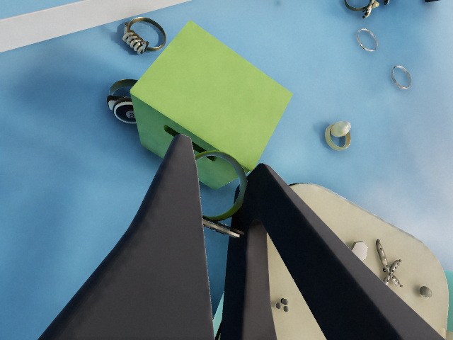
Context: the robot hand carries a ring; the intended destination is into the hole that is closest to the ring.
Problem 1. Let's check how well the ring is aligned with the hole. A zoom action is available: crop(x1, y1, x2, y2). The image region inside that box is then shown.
crop(120, 50, 400, 330)
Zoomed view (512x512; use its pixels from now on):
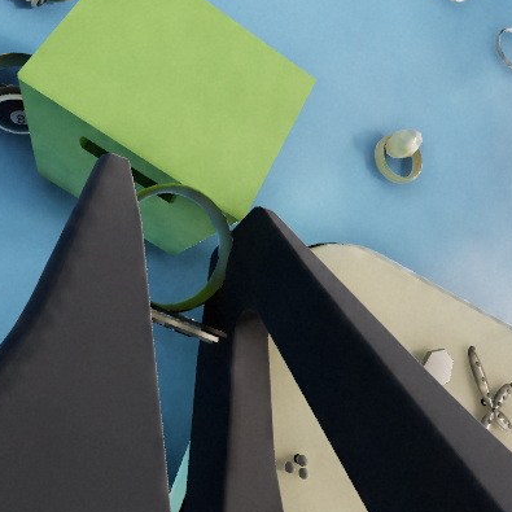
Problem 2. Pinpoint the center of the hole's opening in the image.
(128, 171)
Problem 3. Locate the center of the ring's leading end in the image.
(195, 190)
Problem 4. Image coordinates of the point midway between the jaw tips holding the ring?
(175, 209)
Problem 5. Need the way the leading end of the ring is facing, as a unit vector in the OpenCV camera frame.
[0.37, -0.91, 0.22]
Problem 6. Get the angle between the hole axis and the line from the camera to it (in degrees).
70
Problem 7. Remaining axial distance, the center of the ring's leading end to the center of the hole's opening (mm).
1.3 mm
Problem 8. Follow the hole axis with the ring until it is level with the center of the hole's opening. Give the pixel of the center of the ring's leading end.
(199, 183)
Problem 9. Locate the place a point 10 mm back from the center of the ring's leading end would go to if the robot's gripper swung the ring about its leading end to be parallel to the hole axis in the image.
(164, 243)
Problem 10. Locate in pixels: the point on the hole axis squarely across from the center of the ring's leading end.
(124, 177)
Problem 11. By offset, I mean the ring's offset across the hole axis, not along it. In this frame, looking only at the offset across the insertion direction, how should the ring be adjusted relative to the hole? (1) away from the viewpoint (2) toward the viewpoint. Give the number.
1
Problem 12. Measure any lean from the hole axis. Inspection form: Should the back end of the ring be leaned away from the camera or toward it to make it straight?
The back end should be leaned 5° toward the camera.
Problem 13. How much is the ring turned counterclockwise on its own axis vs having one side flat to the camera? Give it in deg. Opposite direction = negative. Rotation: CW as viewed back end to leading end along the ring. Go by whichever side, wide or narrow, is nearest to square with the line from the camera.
-17
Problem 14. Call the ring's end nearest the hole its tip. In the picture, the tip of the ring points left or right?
left
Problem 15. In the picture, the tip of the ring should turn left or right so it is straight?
right
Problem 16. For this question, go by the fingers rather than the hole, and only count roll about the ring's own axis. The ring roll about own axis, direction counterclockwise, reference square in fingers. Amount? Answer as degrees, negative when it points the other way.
3
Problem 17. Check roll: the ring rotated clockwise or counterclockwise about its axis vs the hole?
clockwise
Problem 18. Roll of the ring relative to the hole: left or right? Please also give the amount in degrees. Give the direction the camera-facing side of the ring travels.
8 deg right
